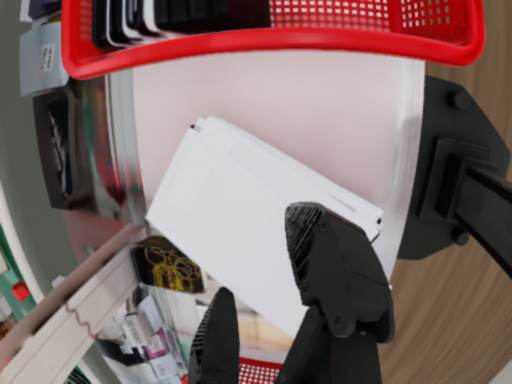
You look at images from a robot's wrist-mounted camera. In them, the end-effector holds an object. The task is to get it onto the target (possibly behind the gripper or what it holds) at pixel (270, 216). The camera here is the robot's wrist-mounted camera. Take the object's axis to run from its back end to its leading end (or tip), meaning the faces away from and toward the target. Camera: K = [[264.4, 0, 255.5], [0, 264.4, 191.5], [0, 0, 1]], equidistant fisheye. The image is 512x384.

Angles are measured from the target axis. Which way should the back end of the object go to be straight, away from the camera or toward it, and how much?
Away from the camera, 2 degrees.
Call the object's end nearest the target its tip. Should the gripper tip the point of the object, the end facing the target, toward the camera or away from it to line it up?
Toward the camera
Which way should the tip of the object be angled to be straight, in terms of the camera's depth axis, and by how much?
Toward the camera, 2°
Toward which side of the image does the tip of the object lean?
Right
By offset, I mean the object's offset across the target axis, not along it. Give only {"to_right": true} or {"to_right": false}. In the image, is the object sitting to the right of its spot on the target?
{"to_right": false}
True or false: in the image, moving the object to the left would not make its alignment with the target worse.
False
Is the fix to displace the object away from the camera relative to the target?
No
